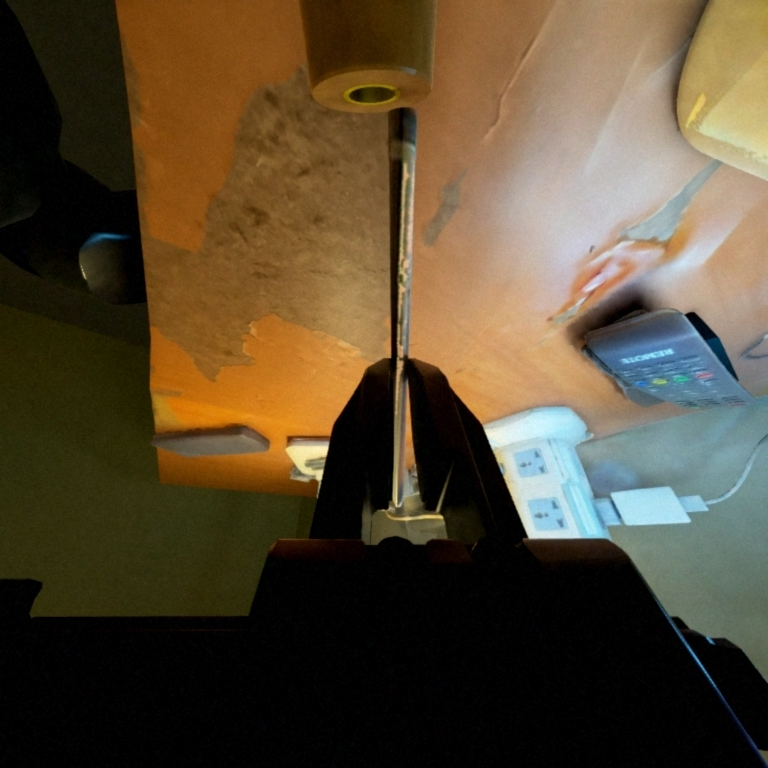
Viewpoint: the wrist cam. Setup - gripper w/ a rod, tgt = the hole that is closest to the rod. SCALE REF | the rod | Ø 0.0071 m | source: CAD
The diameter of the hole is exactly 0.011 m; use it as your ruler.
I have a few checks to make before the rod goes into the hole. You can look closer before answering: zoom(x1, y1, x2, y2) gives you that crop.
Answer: zoom(290, 20, 530, 260)
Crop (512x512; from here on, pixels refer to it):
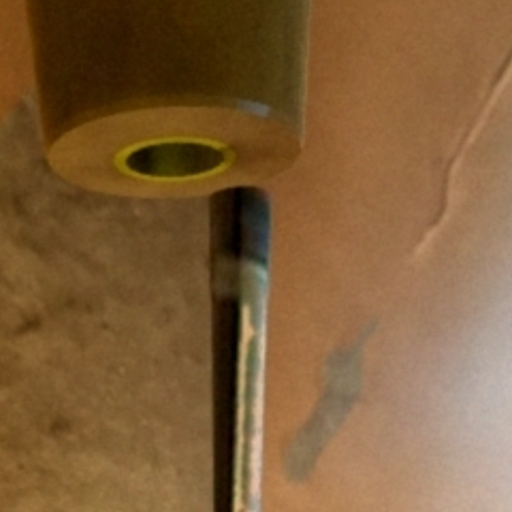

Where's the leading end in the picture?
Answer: [240, 197]

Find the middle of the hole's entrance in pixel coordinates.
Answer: [174, 161]

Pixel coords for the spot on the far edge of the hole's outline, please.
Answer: [177, 177]

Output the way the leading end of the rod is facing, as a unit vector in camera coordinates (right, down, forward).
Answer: [-0.03, -0.82, -0.56]

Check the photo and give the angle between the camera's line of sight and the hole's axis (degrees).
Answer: 77 degrees

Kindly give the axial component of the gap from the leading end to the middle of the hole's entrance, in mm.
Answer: 3.5 mm

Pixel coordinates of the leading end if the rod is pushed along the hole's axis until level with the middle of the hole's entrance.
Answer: [240, 150]

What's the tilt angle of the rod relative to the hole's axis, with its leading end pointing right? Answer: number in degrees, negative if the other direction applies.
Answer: 1

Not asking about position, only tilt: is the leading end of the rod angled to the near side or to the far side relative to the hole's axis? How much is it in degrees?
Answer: far side, 2 degrees

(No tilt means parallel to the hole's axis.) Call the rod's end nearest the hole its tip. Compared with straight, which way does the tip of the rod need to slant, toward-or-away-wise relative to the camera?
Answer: Toward the camera

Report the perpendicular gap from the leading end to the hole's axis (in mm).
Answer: 7.6 mm
